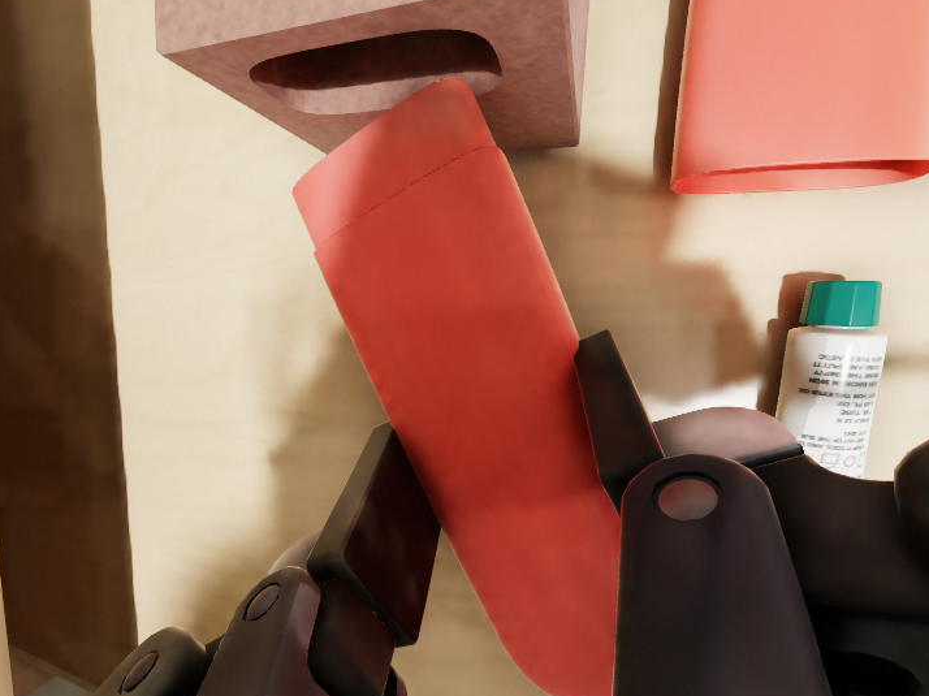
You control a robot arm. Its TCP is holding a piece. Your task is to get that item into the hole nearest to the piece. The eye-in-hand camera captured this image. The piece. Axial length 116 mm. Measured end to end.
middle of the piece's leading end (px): (379, 146)
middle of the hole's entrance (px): (374, 79)
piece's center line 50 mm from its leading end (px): (478, 377)
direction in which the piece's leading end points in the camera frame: [-0.40, -0.92, -0.01]
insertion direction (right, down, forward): [0.04, -0.99, -0.12]
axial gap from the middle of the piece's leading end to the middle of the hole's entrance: 9.2 mm
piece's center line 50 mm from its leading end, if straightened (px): (373, 394)
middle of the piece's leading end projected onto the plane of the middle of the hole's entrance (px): (380, 97)
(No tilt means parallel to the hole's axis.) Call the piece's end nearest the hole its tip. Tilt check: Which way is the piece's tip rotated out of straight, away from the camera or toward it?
The tip is rotated 10° away from the camera.
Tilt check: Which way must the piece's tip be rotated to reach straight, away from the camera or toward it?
The tip must be rotated 10° toward the camera.
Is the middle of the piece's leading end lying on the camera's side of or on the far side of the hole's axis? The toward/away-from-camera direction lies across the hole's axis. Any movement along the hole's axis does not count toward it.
far side
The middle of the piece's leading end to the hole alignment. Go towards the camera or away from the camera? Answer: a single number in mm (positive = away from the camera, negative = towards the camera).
-6.6
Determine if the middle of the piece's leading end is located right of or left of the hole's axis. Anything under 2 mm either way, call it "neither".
neither
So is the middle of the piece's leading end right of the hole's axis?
yes
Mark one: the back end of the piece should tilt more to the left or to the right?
left
